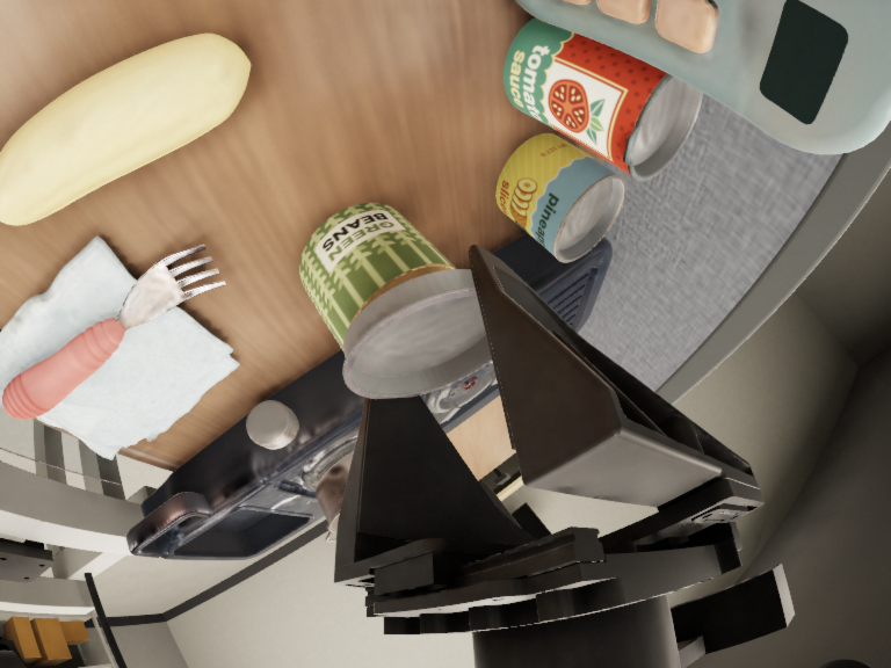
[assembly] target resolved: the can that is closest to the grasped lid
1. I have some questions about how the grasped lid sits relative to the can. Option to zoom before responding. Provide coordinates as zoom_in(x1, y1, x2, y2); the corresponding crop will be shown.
zoom_in(130, 80, 530, 480)
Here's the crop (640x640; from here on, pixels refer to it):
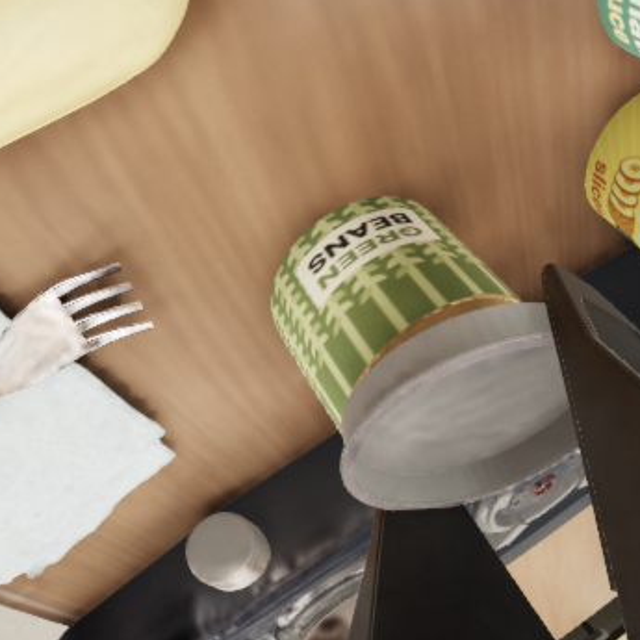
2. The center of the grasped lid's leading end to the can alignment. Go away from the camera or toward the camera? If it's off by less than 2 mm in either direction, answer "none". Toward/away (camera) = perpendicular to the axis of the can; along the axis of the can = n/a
away
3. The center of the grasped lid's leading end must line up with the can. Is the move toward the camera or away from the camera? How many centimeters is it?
away, 3.17 cm
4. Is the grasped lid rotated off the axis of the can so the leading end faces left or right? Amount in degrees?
right, 14 degrees
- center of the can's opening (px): (444, 384)
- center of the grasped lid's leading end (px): (474, 396)
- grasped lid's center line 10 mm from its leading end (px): (490, 434)
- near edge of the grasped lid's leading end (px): (423, 328)
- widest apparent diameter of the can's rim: 216 px
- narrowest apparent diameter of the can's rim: 114 px
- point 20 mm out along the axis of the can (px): (484, 435)
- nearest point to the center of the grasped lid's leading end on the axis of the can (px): (498, 452)
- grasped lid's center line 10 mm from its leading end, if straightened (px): (500, 428)
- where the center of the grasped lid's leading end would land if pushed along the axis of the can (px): (413, 321)
